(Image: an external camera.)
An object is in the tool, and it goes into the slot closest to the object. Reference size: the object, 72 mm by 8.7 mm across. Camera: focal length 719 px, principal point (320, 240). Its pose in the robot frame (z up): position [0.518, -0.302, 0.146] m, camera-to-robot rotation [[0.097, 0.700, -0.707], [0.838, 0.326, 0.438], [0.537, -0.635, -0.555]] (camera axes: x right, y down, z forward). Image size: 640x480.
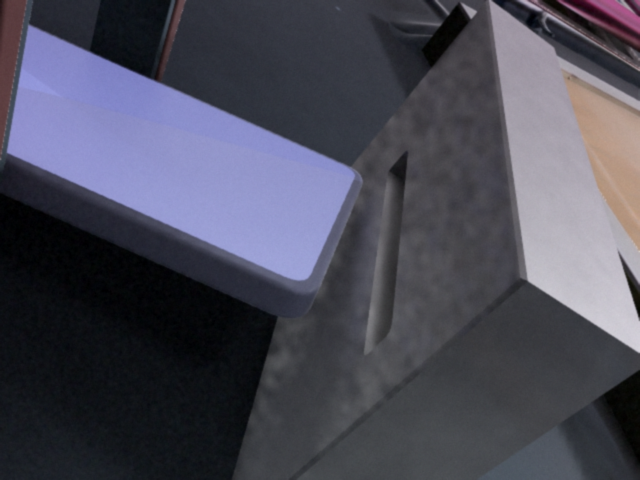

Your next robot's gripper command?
Swing the object's rear end 8 degrees up in the image and 13 degrees towards the camera, pivoting on its leading end. Twist it 7 degrees clockwise, as seen from its rear end. Move the object 7 mm up in the image and 9 mm towards the camera. Then slide it straight in.
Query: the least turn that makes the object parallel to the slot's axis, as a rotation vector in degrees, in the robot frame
[-13, 4, 7]
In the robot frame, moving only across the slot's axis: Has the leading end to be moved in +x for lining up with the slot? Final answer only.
yes
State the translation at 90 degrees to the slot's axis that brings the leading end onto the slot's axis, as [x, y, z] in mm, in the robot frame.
[4.2, -1.2, 10.6]
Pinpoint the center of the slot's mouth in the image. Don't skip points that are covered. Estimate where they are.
(389, 236)
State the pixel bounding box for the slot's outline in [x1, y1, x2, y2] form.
[363, 147, 408, 358]
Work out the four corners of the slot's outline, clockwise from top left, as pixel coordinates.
(408, 147), (391, 331), (363, 358), (387, 171)
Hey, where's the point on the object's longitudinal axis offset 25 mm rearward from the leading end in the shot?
(247, 196)
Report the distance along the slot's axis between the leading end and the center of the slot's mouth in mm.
8 mm
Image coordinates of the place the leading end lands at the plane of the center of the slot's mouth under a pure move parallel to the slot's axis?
(365, 253)
